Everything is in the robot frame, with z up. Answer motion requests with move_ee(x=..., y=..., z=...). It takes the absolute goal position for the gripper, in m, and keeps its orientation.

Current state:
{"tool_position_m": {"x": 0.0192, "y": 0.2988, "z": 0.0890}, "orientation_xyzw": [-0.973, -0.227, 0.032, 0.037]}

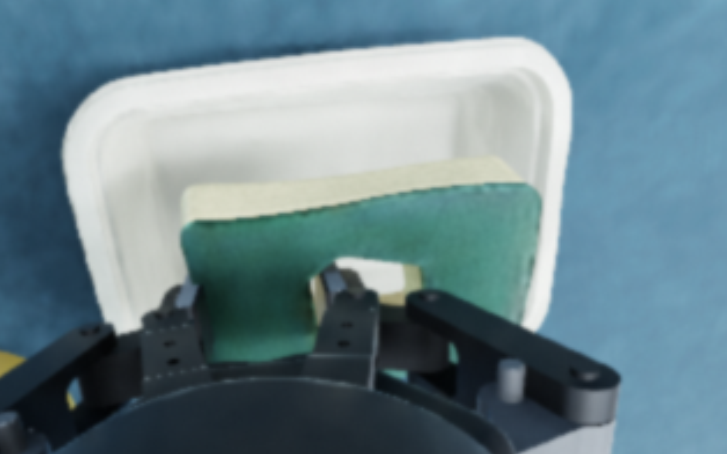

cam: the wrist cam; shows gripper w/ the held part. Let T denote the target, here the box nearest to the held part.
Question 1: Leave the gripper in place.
move_ee(x=0.0192, y=0.2988, z=0.0890)
